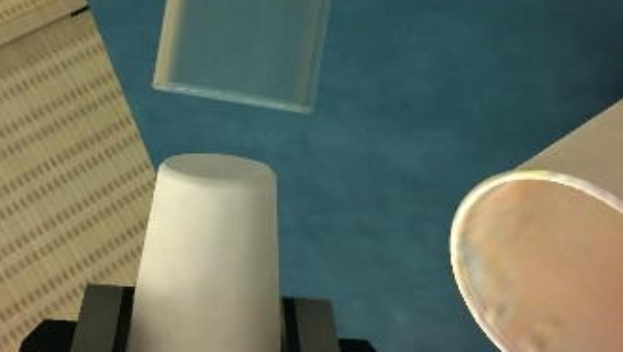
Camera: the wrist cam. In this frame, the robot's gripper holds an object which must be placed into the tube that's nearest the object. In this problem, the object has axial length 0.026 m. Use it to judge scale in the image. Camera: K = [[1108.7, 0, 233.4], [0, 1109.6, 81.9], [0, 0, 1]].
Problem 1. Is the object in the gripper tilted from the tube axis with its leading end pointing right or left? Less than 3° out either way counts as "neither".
Left

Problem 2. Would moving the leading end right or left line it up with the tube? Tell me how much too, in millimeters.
Right, 0.4 mm

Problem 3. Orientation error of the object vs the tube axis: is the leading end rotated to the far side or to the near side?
Near side

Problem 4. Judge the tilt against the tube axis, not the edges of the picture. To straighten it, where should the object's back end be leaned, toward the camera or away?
It should be leaned toward the camera.

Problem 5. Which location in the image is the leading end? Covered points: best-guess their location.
(218, 166)

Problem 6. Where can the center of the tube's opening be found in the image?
(232, 101)

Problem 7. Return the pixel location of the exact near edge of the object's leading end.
(216, 180)

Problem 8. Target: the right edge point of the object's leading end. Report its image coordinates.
(277, 171)

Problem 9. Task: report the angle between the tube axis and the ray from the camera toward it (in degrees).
90°

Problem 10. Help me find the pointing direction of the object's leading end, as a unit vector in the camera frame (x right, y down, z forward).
[0.08, -0.98, -0.16]

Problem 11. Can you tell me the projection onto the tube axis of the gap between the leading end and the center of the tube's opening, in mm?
8.5 mm

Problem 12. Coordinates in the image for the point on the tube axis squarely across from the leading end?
(221, 166)

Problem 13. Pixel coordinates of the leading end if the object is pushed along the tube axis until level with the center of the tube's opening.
(228, 101)
